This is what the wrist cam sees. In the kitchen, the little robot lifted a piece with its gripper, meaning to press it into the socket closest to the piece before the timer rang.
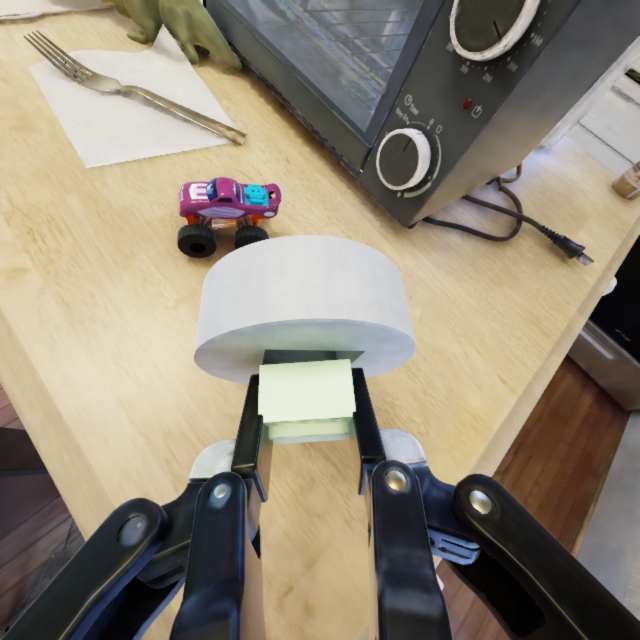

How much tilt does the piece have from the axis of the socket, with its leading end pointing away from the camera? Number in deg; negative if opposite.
2
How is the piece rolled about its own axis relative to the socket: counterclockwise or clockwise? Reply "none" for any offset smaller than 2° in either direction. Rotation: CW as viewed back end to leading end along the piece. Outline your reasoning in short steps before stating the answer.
Across its leading end, its midline runs from (267, 377) to (347, 371)
Matched to the socket, that would run from (267, 374) to (345, 374)
So it's rolled about 14° counterclockwise
So: counterclockwise
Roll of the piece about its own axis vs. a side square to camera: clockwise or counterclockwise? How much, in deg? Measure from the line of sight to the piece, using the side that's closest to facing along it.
counterclockwise, 3°
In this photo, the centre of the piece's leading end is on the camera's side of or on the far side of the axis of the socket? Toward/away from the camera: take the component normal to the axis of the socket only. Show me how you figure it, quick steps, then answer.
Leading end at (307, 374), socket at (307, 364)
Gap along the axis ≈ 4.8 mm
Pushed straight in, it lands at (307, 362)
Its miss has a component of 2.2 px towards the camera
Scale that way ≈ 0.69 px/mm
Offset = 2.2 / 0.69 = 3.2 mm
So: camera's side
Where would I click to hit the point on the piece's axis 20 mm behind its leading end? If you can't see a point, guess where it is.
(310, 427)
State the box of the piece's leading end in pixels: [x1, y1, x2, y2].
[259, 358, 350, 386]
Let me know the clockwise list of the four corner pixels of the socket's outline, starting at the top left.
(264, 349), (365, 351), (337, 375), (260, 376)
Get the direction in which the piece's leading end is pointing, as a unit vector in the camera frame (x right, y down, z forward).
[-0.06, -0.89, 0.45]
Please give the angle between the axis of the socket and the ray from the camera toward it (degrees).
74°
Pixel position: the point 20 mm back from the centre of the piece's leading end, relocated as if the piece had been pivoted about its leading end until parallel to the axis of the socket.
(310, 428)
